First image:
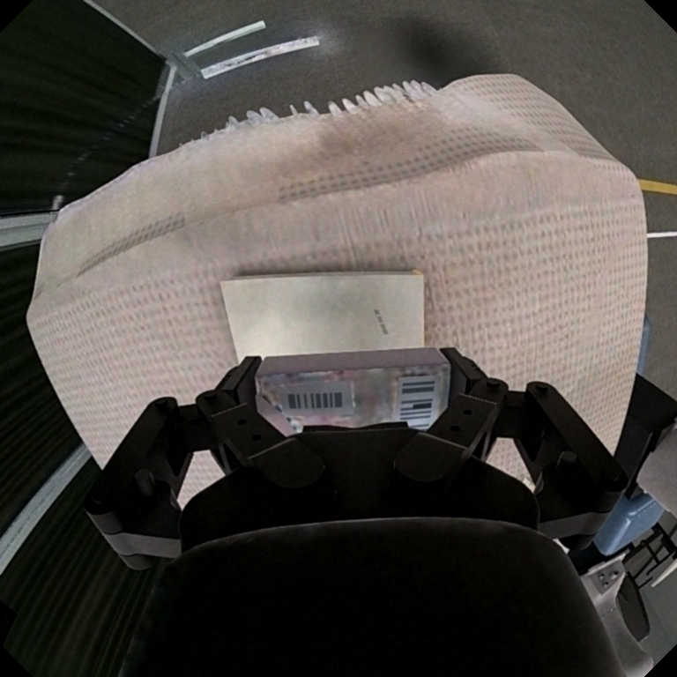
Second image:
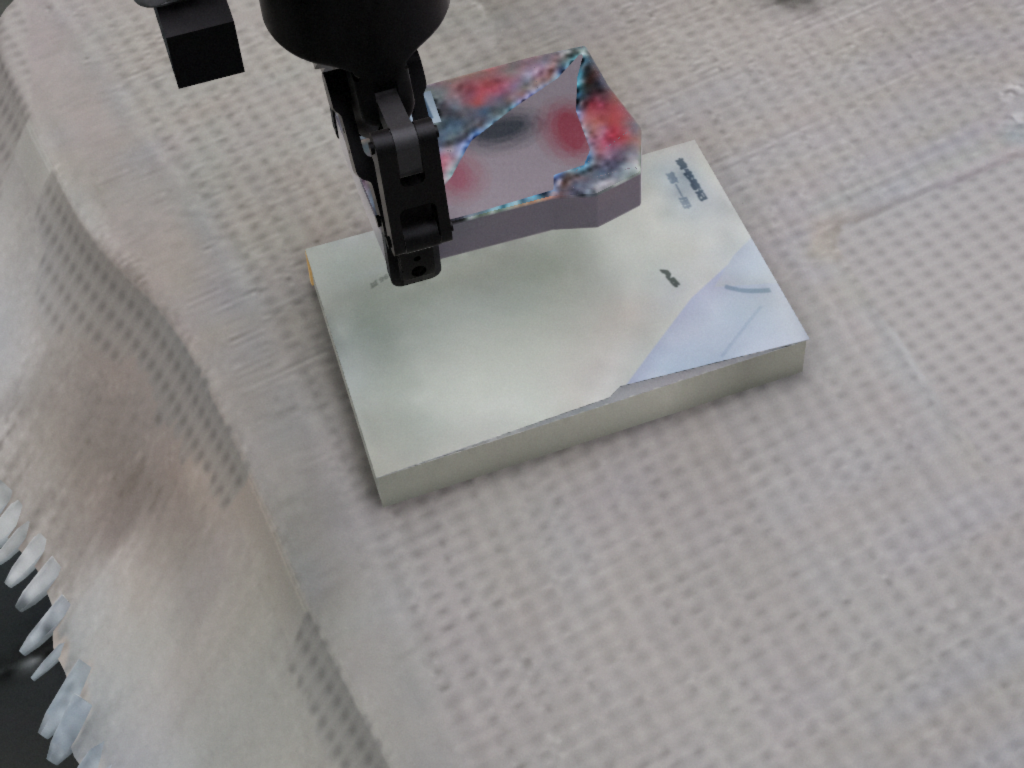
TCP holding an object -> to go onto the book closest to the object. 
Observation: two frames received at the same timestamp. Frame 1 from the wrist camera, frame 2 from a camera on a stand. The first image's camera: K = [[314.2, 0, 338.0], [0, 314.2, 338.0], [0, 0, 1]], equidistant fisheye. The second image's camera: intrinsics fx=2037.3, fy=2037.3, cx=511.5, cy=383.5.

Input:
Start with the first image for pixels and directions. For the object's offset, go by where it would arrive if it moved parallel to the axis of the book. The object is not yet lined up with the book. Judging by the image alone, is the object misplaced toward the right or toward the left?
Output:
Toward the right
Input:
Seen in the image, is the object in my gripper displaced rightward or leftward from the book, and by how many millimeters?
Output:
Rightward, 10.2 mm
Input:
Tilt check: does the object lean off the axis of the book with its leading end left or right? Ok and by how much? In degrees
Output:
1 deg left
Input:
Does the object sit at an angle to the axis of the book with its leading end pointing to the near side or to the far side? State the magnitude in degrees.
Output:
1 deg to the far side
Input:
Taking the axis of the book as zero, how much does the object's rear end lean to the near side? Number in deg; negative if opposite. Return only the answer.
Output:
1
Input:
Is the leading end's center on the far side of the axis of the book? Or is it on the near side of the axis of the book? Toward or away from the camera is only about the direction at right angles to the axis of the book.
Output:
Near side
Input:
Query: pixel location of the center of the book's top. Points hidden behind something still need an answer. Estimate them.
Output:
[333, 405]
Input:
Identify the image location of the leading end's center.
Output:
[349, 451]
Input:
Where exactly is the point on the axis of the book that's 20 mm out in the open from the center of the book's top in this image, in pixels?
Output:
[332, 419]
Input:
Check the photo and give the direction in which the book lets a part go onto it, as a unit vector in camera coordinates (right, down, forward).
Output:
[0.00, -0.35, 0.94]
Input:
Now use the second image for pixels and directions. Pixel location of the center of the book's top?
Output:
[545, 297]
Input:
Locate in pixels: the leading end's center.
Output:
[499, 177]
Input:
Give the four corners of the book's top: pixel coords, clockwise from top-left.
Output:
[290, 252], [694, 138], [815, 343], [377, 476]
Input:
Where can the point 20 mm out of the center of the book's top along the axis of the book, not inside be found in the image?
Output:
[544, 268]
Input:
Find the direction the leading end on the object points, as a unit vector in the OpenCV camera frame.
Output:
[0.06, 0.63, 0.78]
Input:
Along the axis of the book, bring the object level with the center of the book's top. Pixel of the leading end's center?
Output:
[505, 289]
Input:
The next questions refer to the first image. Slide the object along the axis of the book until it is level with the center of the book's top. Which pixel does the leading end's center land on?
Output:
[346, 386]
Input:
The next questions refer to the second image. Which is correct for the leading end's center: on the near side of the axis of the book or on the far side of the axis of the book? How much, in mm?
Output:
6.0 mm to the far side
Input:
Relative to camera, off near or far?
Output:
Far
